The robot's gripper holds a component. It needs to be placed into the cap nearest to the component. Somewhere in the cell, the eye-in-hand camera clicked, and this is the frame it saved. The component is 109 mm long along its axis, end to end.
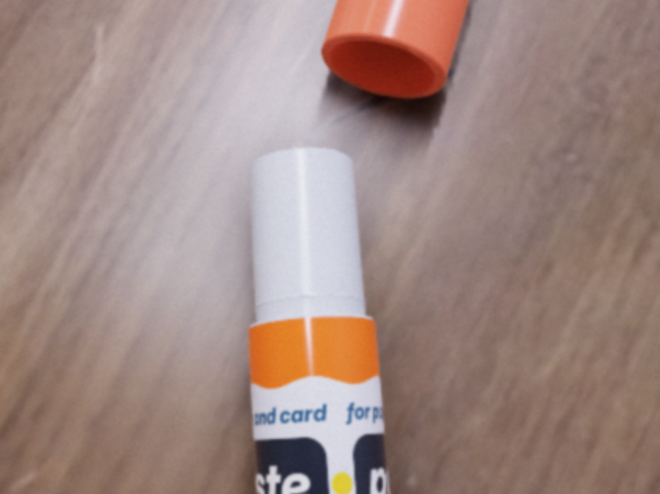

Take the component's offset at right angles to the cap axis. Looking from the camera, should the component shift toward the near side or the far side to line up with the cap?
Near side
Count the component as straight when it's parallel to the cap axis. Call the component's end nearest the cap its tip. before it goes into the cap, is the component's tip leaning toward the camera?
no
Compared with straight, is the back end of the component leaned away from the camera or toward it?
Toward the camera
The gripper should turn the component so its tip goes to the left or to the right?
So the tip goes to the right.
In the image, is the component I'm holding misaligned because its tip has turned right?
No
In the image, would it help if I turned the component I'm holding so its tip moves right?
Yes
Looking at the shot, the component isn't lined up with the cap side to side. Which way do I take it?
Right
